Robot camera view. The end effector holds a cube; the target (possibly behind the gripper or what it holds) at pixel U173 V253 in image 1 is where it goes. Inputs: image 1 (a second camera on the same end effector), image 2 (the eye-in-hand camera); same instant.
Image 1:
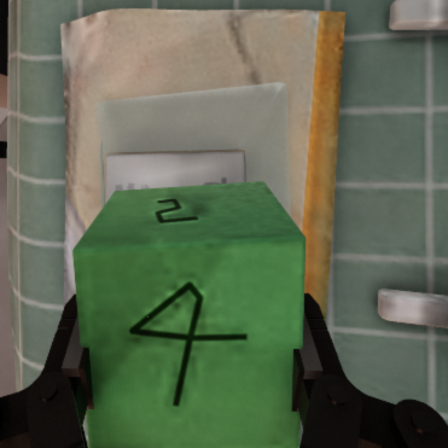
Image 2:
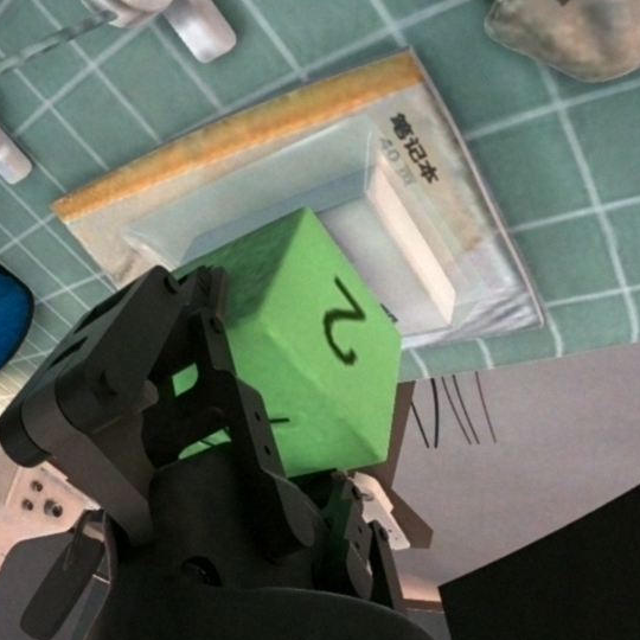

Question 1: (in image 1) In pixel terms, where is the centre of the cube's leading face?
[189, 260]
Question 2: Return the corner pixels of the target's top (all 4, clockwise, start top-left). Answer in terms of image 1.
[97, 146], [251, 140], [258, 371], [102, 357]
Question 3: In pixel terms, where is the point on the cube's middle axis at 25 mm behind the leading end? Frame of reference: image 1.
[189, 288]
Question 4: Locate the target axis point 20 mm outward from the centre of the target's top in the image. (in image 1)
[165, 263]
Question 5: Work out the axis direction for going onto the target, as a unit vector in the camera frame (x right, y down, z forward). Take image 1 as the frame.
[0.21, 0.01, 0.98]
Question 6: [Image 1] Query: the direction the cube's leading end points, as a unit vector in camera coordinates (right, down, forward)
[0.06, -0.19, 0.98]
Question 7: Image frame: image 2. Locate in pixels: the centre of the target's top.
[308, 293]
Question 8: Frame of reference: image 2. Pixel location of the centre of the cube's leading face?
[282, 304]
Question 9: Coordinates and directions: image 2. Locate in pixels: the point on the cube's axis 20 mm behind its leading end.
[269, 336]
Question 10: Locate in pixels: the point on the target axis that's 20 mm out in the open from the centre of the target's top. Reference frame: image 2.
[294, 330]
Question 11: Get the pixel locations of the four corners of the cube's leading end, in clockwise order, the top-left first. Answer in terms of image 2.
[165, 272], [315, 199], [402, 337], [256, 384]
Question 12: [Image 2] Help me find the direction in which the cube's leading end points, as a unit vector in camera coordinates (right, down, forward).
[0.20, -0.61, 0.77]
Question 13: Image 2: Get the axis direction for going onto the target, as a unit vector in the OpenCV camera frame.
[0.28, -0.76, 0.59]
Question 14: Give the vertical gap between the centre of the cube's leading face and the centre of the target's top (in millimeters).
15.0
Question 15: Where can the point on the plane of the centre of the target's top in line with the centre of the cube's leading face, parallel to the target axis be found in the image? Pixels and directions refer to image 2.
[293, 277]
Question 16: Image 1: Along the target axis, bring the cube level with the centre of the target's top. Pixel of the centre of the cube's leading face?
[194, 253]
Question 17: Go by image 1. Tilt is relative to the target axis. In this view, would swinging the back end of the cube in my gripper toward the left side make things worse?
No
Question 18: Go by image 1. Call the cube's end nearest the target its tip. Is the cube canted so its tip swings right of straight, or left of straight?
Left
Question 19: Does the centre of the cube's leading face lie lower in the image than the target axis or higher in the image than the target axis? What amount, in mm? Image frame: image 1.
0.8 mm higher
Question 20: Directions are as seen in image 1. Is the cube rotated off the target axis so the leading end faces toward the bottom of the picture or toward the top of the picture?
Up
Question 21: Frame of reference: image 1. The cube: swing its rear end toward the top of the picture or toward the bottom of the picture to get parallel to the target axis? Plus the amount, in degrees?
11° up
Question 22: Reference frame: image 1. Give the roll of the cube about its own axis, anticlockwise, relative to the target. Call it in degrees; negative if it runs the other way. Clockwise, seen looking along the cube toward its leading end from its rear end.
-1
